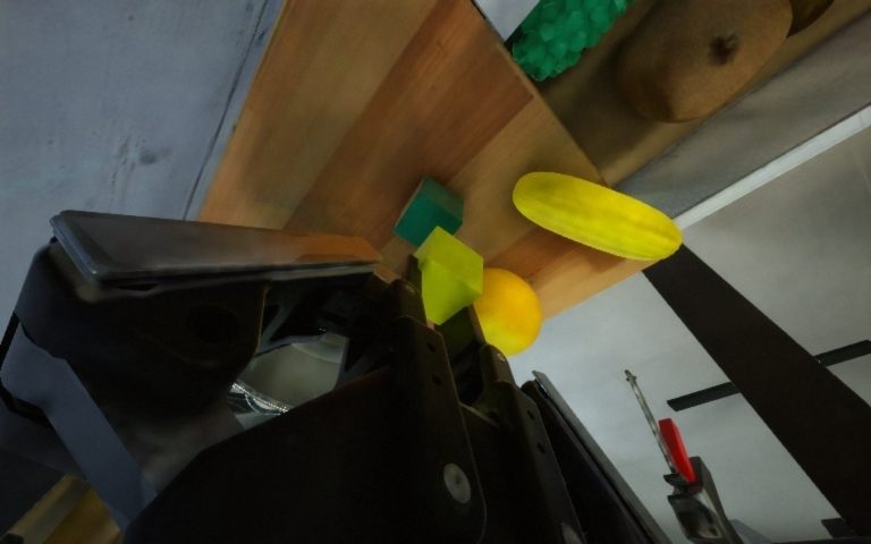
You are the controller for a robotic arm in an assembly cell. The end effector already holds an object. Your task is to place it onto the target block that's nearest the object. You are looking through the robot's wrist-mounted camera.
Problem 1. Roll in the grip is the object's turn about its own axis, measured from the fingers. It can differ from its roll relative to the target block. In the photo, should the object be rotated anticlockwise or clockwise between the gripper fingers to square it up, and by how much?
It should be rotated 5° clockwise between the fingers.

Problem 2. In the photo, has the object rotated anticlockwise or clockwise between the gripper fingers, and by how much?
It has rotated 5° anticlockwise between the fingers.

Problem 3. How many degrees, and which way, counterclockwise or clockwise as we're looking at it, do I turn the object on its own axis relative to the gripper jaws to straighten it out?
5 degrees clockwise

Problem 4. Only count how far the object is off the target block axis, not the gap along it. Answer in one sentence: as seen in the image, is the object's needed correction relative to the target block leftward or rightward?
Its needed correction is leftward.

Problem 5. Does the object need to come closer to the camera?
Yes.

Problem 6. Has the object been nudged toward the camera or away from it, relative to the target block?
Away from it

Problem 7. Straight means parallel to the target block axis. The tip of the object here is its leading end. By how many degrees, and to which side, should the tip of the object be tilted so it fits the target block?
3° to the left

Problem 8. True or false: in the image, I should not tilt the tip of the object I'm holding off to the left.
False
